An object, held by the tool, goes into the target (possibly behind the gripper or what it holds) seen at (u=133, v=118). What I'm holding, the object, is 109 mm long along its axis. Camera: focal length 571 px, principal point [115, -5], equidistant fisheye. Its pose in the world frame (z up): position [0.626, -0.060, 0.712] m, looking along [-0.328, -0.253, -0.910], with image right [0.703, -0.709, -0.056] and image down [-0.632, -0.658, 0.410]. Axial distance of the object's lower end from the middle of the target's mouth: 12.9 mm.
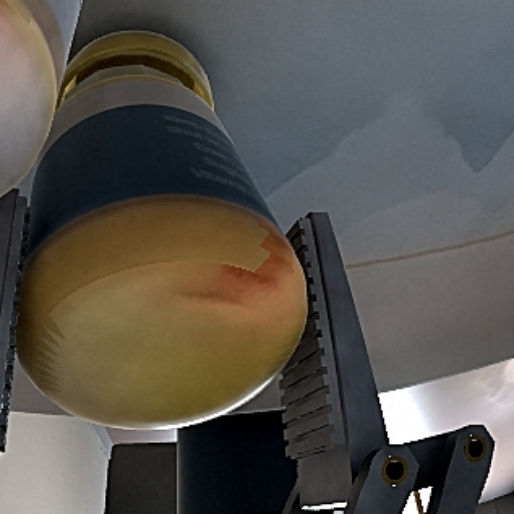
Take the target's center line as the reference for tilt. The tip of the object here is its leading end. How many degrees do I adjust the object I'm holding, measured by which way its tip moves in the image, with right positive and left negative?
5.7°
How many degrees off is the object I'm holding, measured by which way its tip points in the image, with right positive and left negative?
-5.7°
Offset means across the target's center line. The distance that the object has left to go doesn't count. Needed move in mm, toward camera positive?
-2.0 mm
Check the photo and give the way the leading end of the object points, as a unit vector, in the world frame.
[-0.23, -0.08, -0.97]
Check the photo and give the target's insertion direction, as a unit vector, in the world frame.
[0.00, 0.00, -1.00]
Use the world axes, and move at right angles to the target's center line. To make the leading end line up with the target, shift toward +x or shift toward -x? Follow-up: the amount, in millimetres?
0.4 mm -x
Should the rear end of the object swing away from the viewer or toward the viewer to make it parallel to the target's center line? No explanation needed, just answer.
Away
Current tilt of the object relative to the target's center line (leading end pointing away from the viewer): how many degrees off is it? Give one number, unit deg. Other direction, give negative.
12.7
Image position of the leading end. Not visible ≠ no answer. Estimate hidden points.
[128, 134]
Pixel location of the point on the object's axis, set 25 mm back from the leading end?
[133, 168]
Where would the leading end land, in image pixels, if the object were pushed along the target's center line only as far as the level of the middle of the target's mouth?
[129, 113]
